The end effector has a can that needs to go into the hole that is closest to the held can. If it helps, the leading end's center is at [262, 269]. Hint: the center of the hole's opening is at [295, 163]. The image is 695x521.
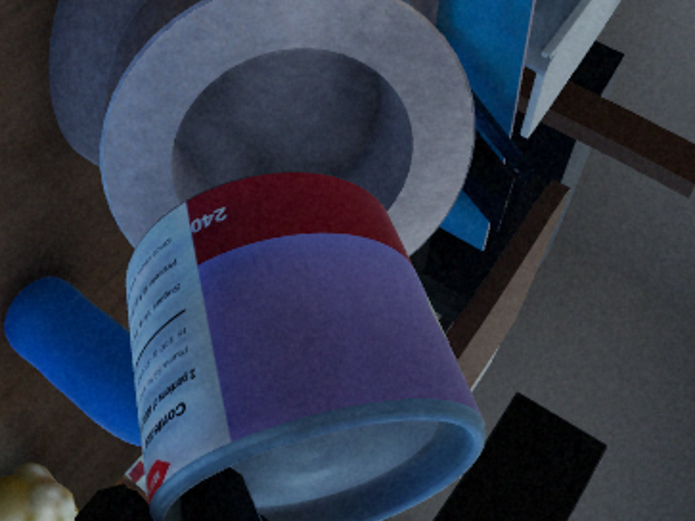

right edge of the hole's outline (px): [412, 133]
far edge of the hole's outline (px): [316, 255]
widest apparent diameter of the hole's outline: 245 px
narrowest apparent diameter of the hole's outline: 207 px
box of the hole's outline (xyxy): [171, 48, 413, 260]
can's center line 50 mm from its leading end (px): [317, 468]
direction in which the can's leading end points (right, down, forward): [-0.22, -0.74, 0.64]
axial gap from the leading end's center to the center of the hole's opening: 35.0 mm
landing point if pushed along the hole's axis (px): [245, 187]
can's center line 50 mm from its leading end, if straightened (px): [298, 442]

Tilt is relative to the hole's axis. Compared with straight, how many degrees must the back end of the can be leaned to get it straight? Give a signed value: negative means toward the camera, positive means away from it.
-13.6°

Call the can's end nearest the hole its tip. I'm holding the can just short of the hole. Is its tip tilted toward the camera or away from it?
Toward the camera.

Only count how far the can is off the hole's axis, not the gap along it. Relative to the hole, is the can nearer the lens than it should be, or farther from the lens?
Farther

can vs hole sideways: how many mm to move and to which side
14.5 mm, right

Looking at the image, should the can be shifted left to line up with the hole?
No
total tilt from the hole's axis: 13.8 degrees
